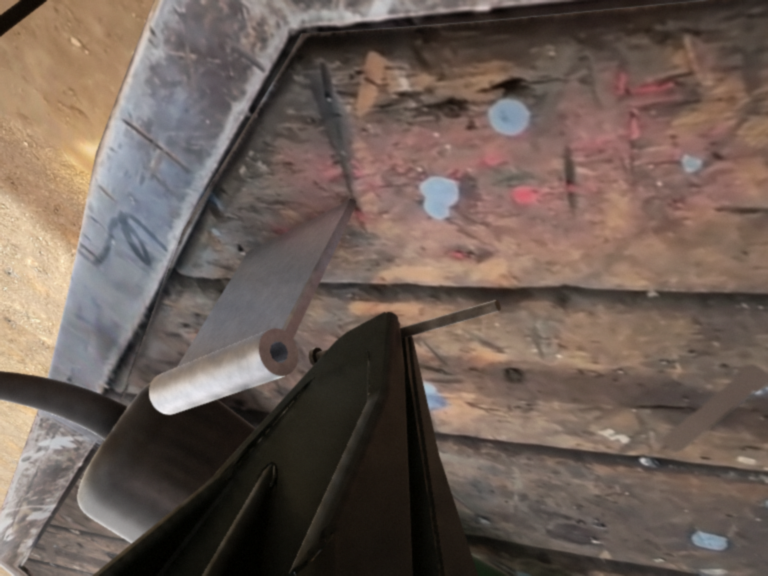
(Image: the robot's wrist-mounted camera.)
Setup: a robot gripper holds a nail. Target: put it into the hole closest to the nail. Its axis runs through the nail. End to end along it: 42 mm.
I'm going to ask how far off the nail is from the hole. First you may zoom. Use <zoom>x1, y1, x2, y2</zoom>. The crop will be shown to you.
<zoom>190, 210, 480, 500</zoom>
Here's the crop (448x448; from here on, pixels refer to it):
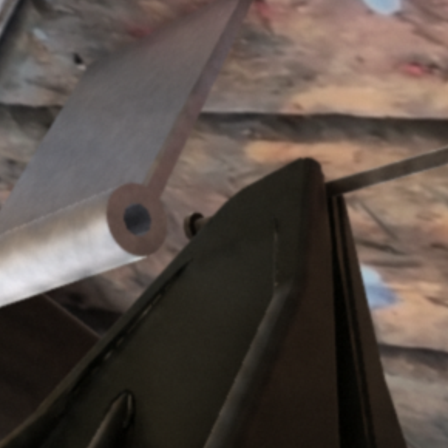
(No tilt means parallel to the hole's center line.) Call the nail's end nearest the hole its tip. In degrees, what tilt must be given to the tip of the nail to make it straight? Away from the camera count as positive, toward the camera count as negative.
+10°
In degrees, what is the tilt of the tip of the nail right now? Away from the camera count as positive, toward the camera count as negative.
-10°
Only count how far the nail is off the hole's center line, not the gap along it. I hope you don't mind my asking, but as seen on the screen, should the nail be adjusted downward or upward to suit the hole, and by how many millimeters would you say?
Upward, 3.7 mm
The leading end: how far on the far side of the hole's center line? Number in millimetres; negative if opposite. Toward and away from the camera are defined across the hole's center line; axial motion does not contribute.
-5.1
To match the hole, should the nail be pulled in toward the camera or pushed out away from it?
Pushed out
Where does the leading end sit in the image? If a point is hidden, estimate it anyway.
(193, 228)
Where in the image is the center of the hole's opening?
(137, 219)
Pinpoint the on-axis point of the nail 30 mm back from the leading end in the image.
(388, 172)
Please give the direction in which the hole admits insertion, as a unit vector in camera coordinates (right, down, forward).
[-0.68, 0.28, 0.68]
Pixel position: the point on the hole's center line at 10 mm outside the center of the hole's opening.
(181, 202)
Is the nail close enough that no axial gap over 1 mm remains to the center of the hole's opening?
no
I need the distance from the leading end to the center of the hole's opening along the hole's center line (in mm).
16.2 mm
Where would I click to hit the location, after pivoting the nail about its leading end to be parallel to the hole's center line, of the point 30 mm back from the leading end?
(358, 170)
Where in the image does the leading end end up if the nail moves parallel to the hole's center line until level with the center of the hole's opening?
(119, 254)
